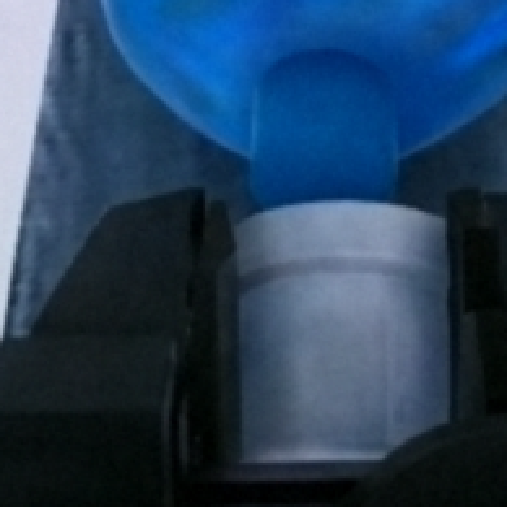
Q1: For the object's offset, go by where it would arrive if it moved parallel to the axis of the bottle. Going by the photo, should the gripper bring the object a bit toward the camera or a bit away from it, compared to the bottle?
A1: A bit toward the camera, 1.5 mm.

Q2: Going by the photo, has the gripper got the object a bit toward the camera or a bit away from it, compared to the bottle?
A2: A bit away from the camera, 1.5 mm.

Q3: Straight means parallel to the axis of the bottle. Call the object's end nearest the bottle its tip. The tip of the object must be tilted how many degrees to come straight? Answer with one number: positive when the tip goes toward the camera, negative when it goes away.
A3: -21°

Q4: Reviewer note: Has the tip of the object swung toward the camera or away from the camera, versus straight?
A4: The tip has swung 21° toward the camera.

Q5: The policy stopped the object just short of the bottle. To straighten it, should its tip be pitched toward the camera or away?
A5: Its tip should be pitched away from the camera.

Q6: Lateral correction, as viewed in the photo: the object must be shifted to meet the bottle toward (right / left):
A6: Left

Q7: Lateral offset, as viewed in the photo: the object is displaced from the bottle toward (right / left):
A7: Right

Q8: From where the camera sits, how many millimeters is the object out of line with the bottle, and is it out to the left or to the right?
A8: 2.4 mm, to the right
